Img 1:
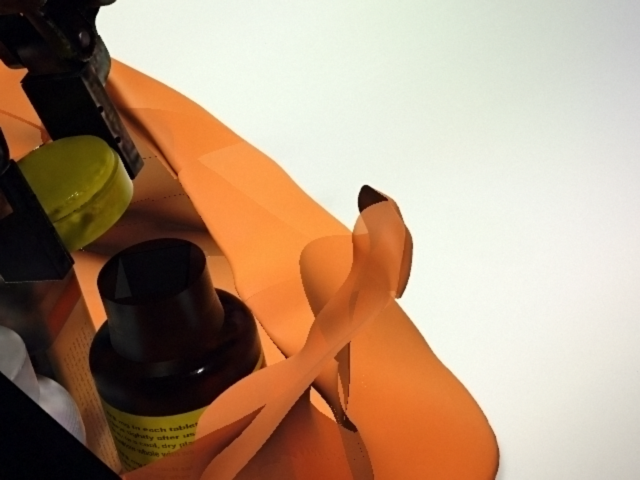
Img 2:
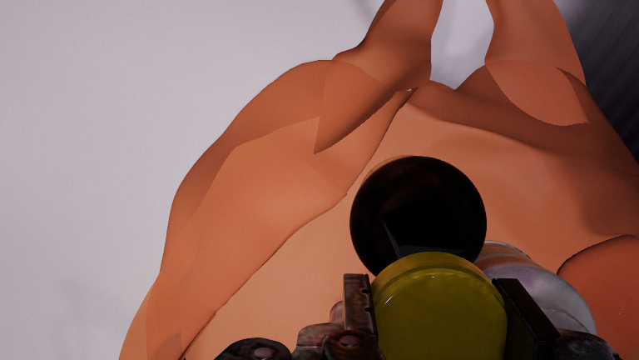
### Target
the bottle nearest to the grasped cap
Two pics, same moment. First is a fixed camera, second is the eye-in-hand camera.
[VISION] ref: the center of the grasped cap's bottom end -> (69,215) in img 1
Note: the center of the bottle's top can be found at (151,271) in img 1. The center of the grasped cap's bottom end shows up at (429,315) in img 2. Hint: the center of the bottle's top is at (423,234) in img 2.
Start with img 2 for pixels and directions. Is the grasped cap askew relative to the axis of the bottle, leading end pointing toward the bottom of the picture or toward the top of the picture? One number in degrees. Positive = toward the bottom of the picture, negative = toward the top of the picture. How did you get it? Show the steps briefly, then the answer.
Leading end at (429,315)
10 mm back along its center line: (435,333)
If it were straight, that would be at (433,326)
The difference has a component of 7.3 px toward the bottom of the picture
At about 3.61 px/mm, that's 7.3 / 3.61 = 2.0 mm
Its back end leans asin(2.0 / 10) = 12° that way, so its leading end points toward the top of the picture
So: -12
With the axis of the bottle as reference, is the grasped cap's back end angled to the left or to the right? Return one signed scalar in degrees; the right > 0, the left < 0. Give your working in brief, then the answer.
Leading end at (429,315)
10 mm back along its center line: (435,333)
If it were straight, that would be at (433,326)
The difference has a component of 2.9 px to the right
At about 3.71 px/mm, that's 2.9 / 3.71 = 0.8 mm
Its back end leans asin(0.8 / 10) = 5° that way, so its leading end points to the left
So: 5
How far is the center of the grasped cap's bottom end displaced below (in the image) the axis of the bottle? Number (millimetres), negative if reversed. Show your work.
Leading end at (429,315), bottle at (423,234)
Gap along the axis ≈ 17.6 mm
Pushed straight on, it lands at (424,300)
Its miss has a component of 66.2 px toward the bottom of the picture
Scale that way ≈ 3.1 px/mm
Offset = 66.2 / 3.1 = 21.4 mm
So: 21.4
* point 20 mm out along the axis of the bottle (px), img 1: (134,213)
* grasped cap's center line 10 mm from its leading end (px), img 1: (52,188)
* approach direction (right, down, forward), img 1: [0.19, 0.81, 0.56]
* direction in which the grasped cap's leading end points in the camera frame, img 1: [0.40, 0.76, 0.52]
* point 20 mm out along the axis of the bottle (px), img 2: (428,244)
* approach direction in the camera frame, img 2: [0.10, -0.05, 0.99]
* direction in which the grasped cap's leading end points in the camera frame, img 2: [0.02, -0.25, 0.97]
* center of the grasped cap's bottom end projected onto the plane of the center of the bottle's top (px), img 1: (85,265)
